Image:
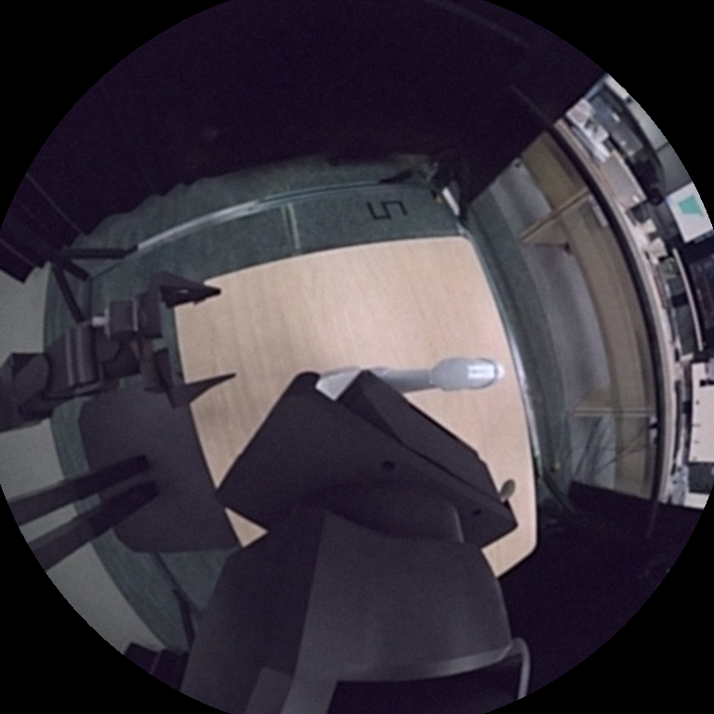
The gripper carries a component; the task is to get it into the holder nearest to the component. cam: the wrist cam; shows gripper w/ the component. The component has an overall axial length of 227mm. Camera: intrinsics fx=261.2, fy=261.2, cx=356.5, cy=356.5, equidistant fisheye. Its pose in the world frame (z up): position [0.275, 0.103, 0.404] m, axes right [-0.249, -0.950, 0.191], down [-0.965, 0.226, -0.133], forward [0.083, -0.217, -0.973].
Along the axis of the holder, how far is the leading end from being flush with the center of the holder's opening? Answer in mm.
Hard to tell when looking along the axis: probably 0 to 15 mm. A side view would help.

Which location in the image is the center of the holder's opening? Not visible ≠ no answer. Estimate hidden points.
(340, 386)

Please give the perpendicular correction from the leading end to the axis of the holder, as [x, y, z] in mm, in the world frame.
[-0.4, -2.6, 0.0]

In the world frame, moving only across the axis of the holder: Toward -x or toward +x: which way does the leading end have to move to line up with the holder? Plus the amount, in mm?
-x, 0.4 mm

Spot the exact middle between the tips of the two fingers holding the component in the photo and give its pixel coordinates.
(376, 389)

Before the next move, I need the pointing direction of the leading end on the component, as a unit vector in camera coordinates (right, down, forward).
[-0.29, 0.13, 0.95]

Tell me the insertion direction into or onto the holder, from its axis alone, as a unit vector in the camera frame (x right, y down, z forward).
[-0.19, 0.13, 0.97]

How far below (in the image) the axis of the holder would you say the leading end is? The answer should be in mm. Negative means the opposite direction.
0.3

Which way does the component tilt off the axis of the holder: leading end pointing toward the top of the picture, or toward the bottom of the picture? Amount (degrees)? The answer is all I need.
0 degrees

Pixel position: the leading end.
(338, 387)

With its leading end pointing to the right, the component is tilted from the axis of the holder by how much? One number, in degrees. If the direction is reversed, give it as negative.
-6

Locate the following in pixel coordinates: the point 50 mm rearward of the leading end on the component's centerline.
(350, 386)

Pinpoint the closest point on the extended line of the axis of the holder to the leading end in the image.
(340, 386)

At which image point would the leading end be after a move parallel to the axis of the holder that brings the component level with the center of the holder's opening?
(337, 387)
